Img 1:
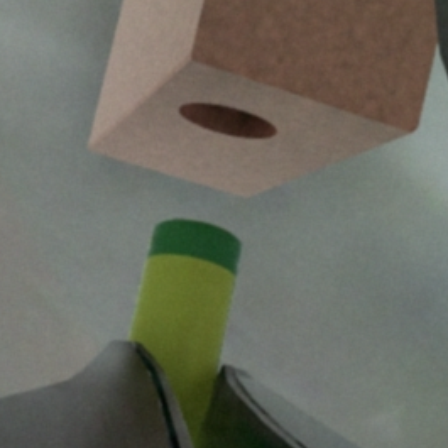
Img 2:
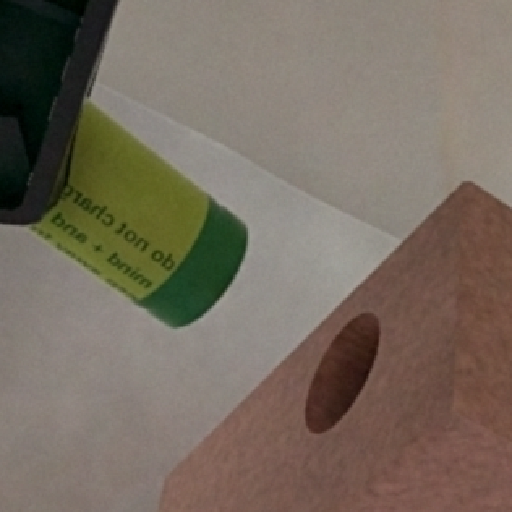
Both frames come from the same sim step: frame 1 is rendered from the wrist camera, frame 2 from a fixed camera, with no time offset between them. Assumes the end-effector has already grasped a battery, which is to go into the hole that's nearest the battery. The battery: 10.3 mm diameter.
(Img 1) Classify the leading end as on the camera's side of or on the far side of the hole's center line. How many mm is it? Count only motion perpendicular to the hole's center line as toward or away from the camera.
Camera's side, 1.8 mm
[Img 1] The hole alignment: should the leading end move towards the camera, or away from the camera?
Away
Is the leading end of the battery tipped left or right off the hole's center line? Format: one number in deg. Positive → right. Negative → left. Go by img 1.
-1
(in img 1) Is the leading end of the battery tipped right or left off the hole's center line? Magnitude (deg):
Left, 1°
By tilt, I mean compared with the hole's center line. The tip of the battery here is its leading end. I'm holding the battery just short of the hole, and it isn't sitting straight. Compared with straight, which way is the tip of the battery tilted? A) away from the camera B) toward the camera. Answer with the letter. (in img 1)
A
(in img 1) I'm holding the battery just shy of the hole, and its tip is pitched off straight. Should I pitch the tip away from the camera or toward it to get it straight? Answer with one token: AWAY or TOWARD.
TOWARD
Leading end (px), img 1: (200, 226)
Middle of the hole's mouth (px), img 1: (227, 121)
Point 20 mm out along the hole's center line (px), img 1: (187, 292)
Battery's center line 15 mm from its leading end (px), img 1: (172, 355)
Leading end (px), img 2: (219, 285)
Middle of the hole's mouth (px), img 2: (341, 372)
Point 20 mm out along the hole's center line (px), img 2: (123, 258)
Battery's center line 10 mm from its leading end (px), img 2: (114, 207)
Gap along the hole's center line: 12.7 mm
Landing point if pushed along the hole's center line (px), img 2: (353, 356)
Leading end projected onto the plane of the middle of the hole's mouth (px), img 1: (226, 116)
